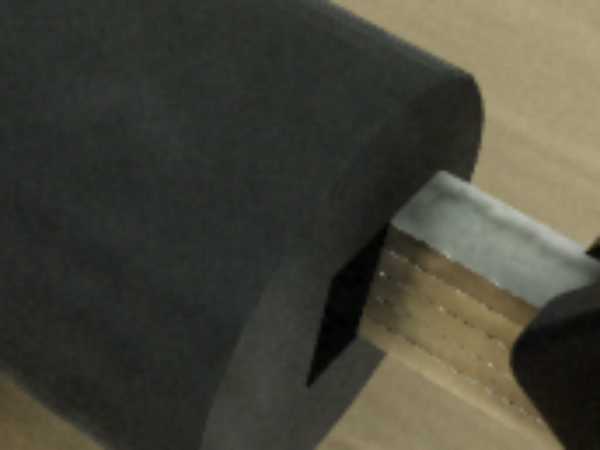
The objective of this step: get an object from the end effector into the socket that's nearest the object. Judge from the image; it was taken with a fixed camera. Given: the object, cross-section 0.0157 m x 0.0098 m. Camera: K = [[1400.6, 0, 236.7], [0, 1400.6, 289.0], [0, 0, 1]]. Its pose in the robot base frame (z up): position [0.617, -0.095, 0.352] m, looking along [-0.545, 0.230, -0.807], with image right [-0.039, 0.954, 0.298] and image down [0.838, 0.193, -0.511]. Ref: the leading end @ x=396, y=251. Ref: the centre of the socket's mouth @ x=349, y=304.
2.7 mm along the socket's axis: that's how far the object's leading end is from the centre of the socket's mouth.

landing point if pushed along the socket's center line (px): x=372, y=238

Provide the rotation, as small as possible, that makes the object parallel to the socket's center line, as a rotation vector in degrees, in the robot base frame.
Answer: [0, 0, 0]
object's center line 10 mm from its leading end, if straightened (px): x=484, y=302

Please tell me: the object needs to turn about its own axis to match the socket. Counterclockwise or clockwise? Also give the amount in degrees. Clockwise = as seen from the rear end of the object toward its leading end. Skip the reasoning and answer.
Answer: counterclockwise, 1°

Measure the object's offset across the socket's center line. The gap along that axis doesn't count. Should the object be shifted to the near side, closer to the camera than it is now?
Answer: No
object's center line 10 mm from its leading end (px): x=484, y=302
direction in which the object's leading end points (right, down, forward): [-0.80, -0.49, 0.34]

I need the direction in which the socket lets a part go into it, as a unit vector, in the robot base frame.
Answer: [-0.57, -0.78, -0.26]
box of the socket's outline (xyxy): [304, 213, 396, 392]
